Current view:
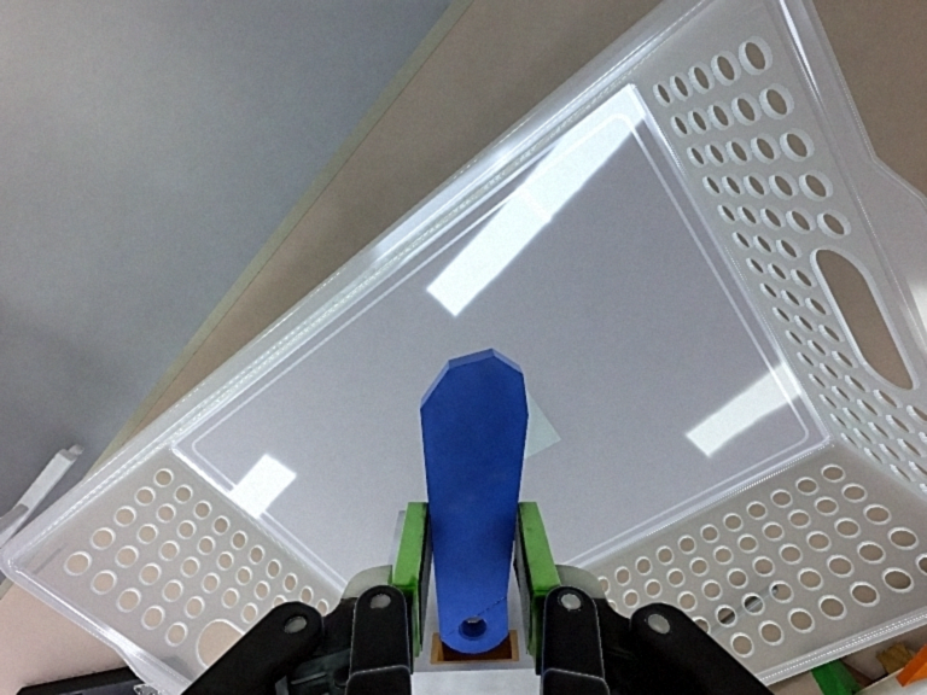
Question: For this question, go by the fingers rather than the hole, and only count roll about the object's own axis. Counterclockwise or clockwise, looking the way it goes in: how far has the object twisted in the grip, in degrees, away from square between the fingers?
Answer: counterclockwise, 2 degrees
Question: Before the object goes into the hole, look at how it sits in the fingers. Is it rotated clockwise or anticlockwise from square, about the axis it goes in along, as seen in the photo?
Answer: It's rotated anticlockwise from square.
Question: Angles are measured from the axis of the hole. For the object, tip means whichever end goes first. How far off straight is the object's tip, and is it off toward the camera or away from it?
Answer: 3°, toward the camera
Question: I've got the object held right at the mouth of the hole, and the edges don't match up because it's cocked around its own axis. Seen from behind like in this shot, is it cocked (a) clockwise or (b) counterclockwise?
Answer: b
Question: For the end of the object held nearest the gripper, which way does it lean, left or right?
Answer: right
